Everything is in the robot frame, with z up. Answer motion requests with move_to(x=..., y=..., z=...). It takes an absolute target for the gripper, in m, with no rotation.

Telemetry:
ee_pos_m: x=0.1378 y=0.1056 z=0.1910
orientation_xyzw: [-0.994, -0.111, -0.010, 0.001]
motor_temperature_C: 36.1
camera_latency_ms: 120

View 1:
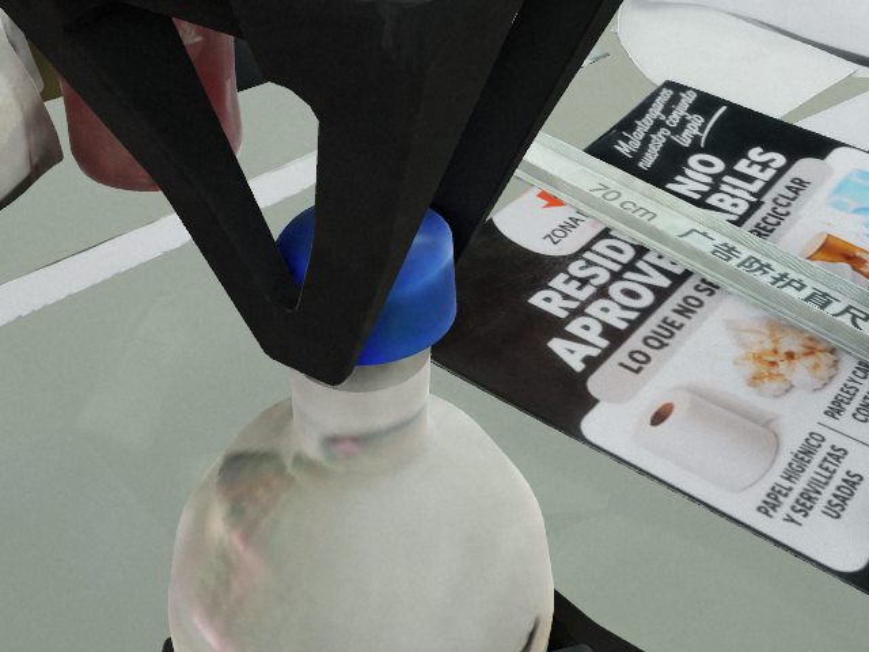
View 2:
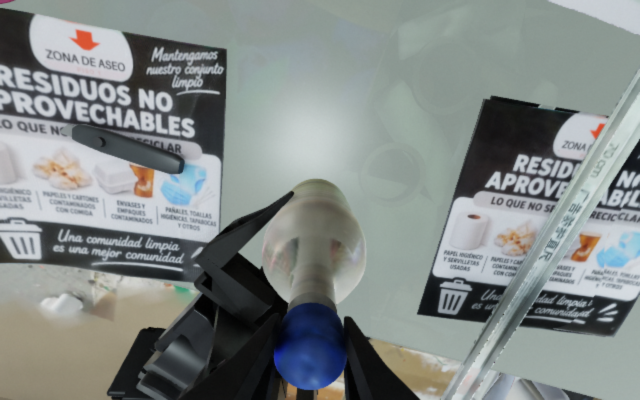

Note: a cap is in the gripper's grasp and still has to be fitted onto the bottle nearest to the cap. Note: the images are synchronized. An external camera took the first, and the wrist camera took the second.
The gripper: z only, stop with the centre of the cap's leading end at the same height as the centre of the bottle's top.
move_to(x=0.1378, y=0.1056, z=0.1831)
